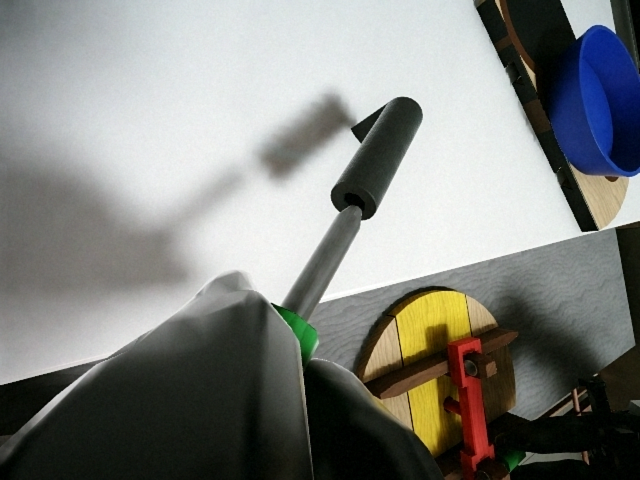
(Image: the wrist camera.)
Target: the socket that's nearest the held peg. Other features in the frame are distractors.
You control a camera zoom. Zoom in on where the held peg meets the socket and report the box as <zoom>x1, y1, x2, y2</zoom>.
<zoom>280, 130, 440, 290</zoom>
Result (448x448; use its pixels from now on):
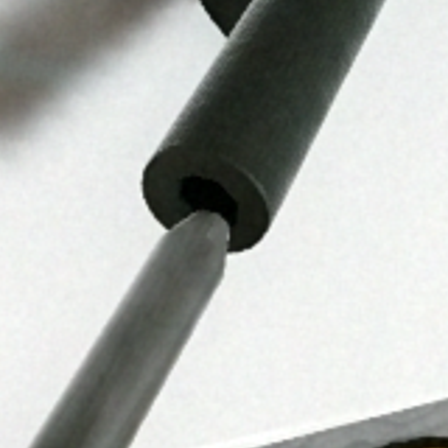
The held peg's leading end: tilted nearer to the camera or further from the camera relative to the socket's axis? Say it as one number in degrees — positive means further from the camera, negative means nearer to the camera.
0
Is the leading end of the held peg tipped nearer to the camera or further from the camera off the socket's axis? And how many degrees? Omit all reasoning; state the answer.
0 degrees
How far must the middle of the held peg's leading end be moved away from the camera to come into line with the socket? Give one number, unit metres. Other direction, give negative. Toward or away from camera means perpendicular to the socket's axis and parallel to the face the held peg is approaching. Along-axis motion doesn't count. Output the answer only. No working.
0.006
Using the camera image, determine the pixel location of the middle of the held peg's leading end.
[211, 223]
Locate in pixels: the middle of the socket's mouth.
[203, 204]
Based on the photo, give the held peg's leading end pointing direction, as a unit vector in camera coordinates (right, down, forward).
[0.45, -0.71, 0.54]
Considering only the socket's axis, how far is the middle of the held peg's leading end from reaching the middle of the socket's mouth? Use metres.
0.006 m
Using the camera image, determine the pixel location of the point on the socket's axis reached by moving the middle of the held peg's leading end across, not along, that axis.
[180, 243]
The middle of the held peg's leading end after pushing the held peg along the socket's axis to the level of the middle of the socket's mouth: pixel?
[234, 182]
